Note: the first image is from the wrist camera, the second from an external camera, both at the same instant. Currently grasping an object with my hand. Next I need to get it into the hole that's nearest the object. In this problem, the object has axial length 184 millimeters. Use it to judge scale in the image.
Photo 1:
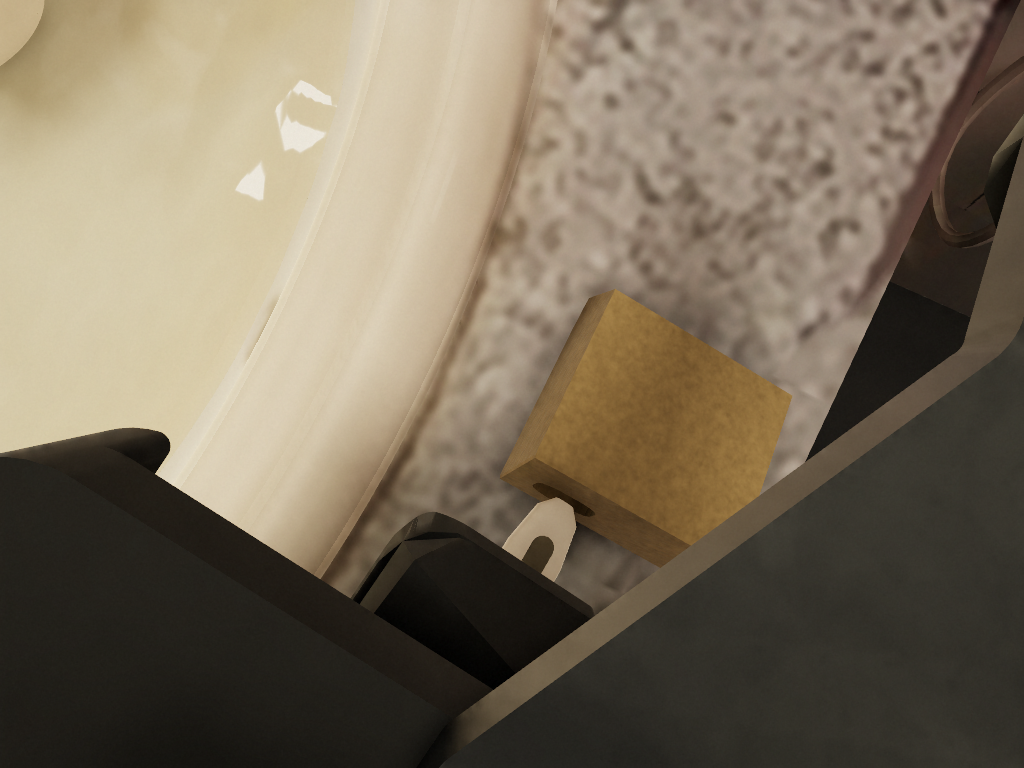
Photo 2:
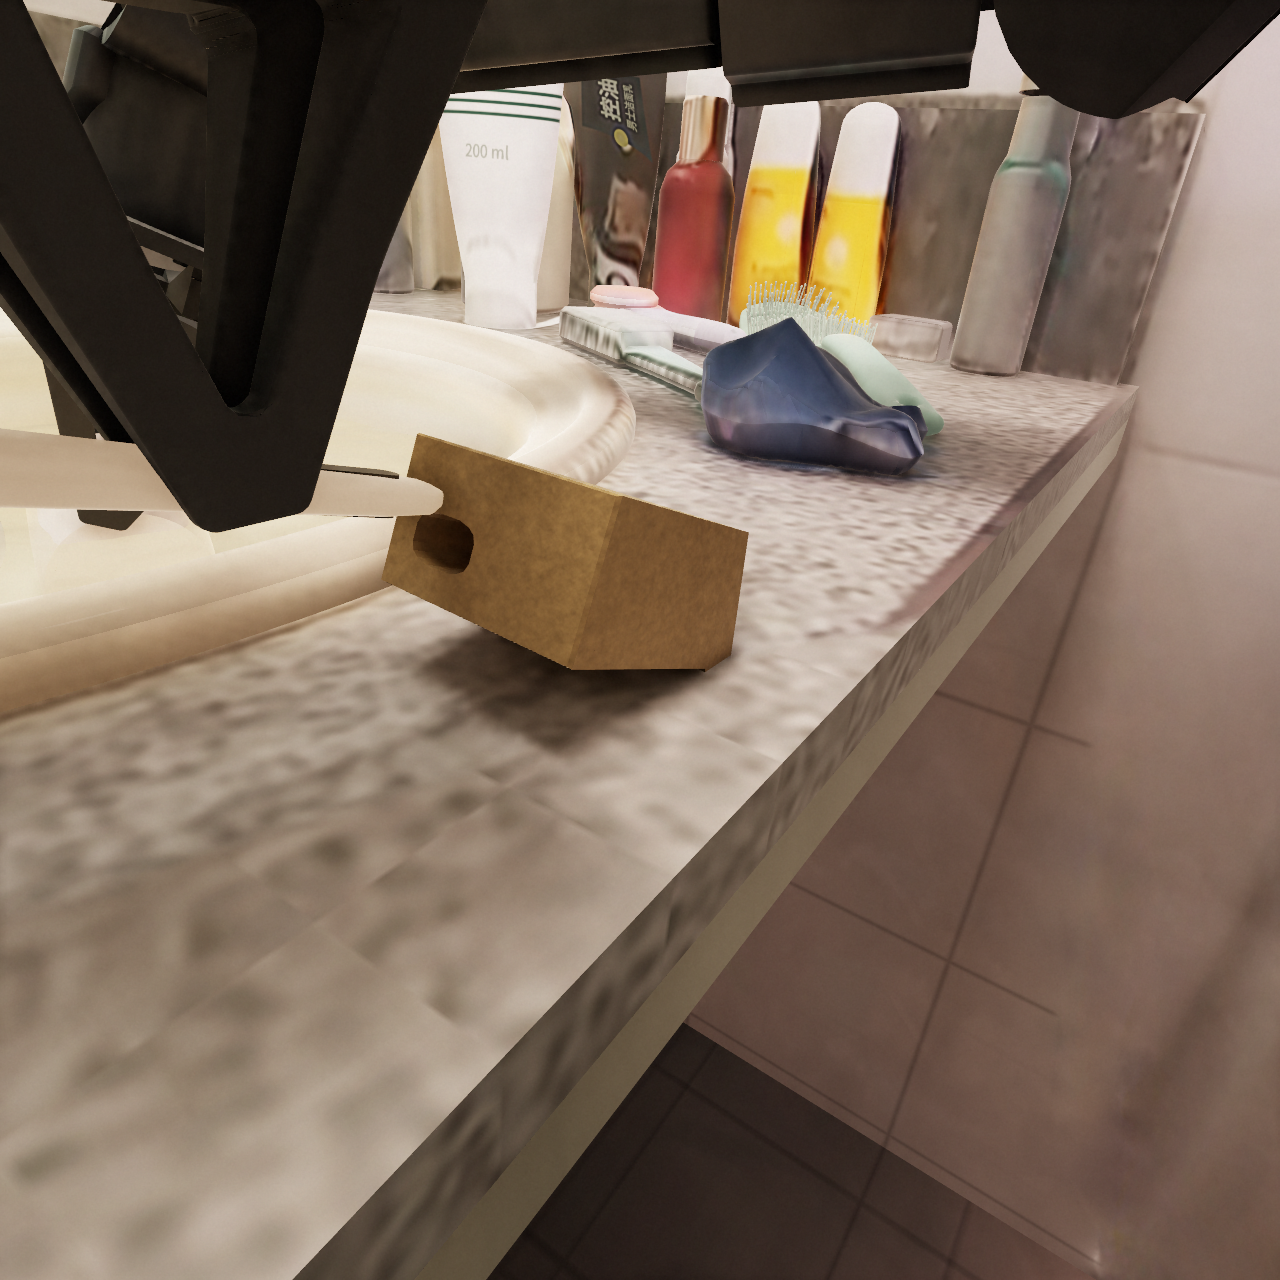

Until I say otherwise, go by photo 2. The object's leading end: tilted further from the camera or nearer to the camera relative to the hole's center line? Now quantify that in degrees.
5° nearer

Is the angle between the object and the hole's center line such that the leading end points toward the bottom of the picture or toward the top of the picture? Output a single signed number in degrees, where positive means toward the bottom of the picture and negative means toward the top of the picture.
-7

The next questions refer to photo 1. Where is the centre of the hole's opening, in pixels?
(563, 500)

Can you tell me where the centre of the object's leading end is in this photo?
(564, 502)

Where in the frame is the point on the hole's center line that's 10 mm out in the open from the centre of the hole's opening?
(544, 542)

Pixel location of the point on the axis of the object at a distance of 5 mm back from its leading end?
(551, 523)

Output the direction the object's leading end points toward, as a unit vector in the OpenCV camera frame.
[0.52, -0.81, 0.26]

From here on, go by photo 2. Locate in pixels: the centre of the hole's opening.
(442, 542)

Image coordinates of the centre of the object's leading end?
(435, 497)

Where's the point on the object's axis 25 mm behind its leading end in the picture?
(291, 487)

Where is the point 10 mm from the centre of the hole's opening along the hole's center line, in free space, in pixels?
(395, 535)

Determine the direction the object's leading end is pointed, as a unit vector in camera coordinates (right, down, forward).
[0.64, -0.08, 0.76]

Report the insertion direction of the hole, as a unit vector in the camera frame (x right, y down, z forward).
[0.56, 0.02, 0.83]

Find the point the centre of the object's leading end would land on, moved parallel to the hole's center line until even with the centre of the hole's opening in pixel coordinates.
(446, 499)

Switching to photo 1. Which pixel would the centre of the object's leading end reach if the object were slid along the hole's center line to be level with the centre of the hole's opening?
(569, 492)

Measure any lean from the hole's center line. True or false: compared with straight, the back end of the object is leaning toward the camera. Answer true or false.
false
